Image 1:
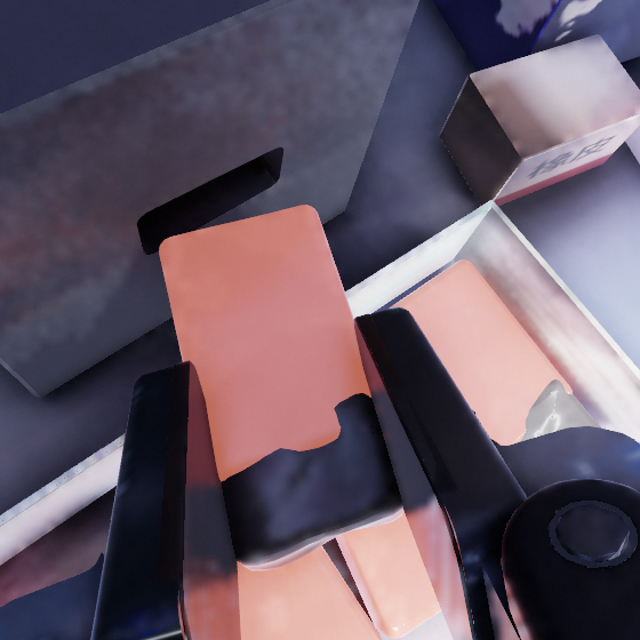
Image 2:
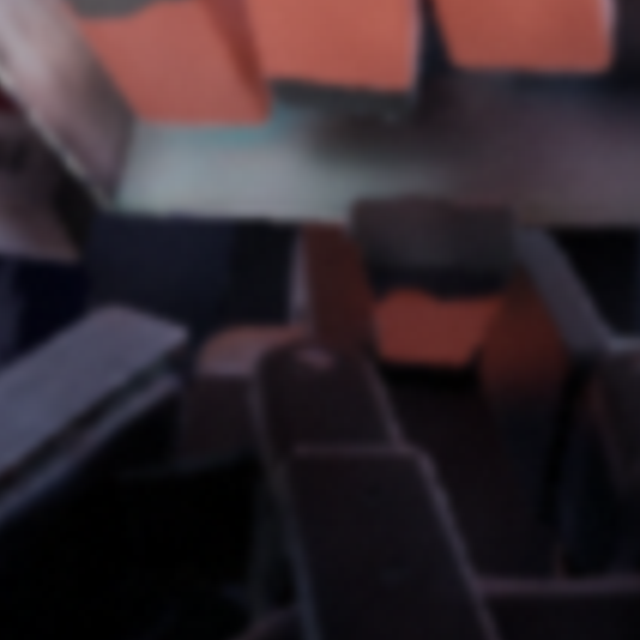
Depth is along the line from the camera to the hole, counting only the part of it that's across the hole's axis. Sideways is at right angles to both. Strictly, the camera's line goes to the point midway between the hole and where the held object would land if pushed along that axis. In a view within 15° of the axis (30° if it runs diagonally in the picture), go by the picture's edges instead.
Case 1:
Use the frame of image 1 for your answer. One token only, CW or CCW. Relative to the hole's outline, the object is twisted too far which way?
CCW
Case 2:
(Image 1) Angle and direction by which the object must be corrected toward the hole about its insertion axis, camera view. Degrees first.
7° clockwise
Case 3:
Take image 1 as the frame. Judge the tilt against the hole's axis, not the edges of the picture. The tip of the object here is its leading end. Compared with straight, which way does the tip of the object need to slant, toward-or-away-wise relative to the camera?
Toward the camera
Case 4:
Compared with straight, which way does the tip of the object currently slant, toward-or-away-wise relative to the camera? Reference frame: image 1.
Away from the camera
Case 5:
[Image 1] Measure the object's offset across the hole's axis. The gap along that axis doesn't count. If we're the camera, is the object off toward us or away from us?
away from us
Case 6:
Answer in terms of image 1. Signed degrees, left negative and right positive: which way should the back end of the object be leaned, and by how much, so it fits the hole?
+18°
